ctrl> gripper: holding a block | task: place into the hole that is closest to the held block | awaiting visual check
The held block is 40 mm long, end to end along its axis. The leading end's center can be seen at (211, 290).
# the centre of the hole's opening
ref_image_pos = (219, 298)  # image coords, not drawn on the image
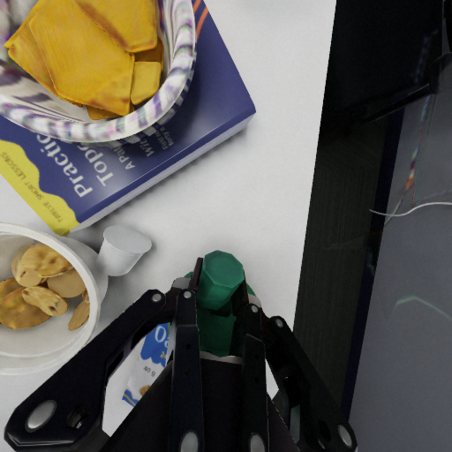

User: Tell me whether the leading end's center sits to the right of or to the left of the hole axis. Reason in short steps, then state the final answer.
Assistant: Leading end at (211, 290), hole at (219, 298)
Gap along the axis ≈ 10.4 mm
Pushed straight in, it lands at (208, 297)
Its miss has a component of 10.6 px to the left
Scale that way ≈ 0.94 px/mm
Offset = 10.6 / 0.94 = 11.3 mm
=> Left

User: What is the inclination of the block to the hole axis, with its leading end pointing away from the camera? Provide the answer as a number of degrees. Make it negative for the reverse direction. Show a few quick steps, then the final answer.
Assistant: If it were straight, the block would be seen about 42° from end-on
It's seen about 34° from end-on
Its rear end leans 42 - 34 = 8° nearer to the camera, so its leading end points further from the camera
=> 8

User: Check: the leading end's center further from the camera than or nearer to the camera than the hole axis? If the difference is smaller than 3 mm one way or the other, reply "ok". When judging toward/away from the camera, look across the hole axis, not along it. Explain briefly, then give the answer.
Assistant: Leading end at (211, 290), hole at (219, 298)
Gap along the axis ≈ 10.4 mm
Pushed straight in, it lands at (208, 297)
Its miss has a component of 3.3 px nearer to the camera
Scale that way ≈ 0.8 px/mm
Offset = 3.3 / 0.8 = 4.1 mm
=> Nearer

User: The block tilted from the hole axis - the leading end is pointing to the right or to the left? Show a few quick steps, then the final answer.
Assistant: Leading end at (211, 290)
30 mm back along its center line: (220, 272)
If it were straight, that would be at (219, 268)
The difference has a component of 2.8 px to the right
At about 1.08 px/mm, that's 2.8 / 1.08 = 2.6 mm
Its rear end leans asin(2.6 / 30) = 5° that way, so its leading end points to the left
=> Left
